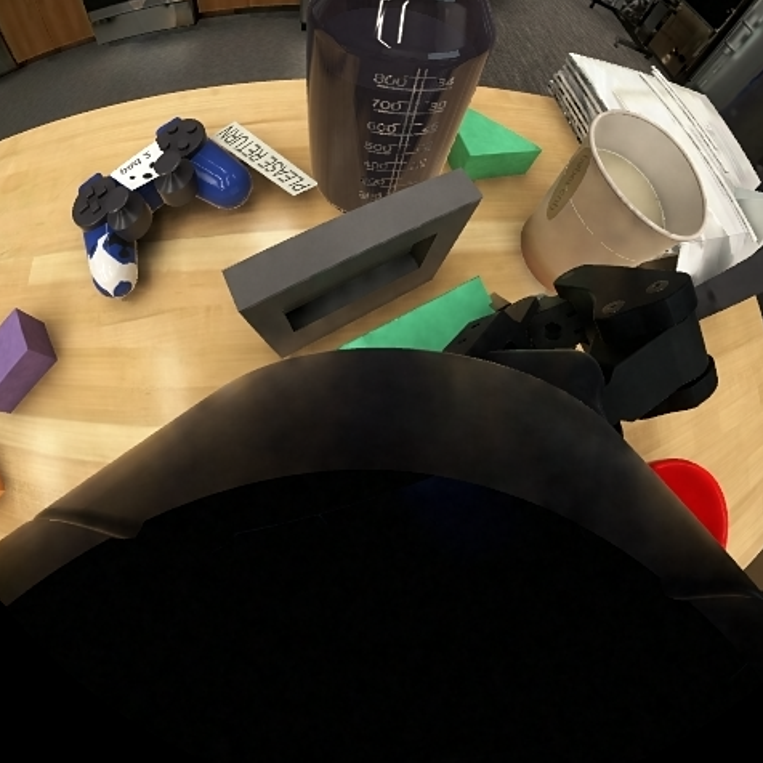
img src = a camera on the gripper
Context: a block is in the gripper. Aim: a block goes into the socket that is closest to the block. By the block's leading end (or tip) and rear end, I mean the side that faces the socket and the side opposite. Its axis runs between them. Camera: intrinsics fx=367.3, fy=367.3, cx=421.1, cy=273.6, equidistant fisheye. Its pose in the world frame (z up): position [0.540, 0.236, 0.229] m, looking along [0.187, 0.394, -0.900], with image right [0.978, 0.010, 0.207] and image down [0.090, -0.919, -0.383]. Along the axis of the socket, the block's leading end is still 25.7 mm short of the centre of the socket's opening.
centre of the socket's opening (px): (361, 284)
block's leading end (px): (404, 318)
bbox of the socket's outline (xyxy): [281, 232, 438, 332]
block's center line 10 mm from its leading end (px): (414, 338)
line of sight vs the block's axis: 85°
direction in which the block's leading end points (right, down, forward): [-0.45, -0.88, 0.17]
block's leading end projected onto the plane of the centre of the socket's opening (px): (375, 270)
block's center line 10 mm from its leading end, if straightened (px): (416, 337)
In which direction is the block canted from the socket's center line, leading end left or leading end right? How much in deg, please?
right, 5°
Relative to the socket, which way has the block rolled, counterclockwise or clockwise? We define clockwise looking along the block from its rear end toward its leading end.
counterclockwise
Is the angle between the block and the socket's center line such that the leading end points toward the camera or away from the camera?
toward
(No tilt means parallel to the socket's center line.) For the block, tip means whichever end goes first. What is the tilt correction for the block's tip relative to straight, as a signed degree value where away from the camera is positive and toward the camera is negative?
+4°
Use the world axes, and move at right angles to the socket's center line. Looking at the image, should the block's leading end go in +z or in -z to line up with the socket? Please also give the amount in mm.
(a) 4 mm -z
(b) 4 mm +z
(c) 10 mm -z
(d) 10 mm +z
c
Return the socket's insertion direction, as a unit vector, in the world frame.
[-0.55, 0.84, 0.00]
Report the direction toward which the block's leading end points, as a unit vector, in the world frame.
[-0.48, 0.87, 0.09]
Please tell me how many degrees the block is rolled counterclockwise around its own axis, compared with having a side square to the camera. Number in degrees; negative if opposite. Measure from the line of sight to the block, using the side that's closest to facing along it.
9
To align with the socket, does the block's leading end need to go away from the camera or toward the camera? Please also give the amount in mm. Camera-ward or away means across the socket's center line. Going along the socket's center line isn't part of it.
Unclear from this view: somewhere between 1 mm away and 13 mm away. I'd look again from closer, or from another side.
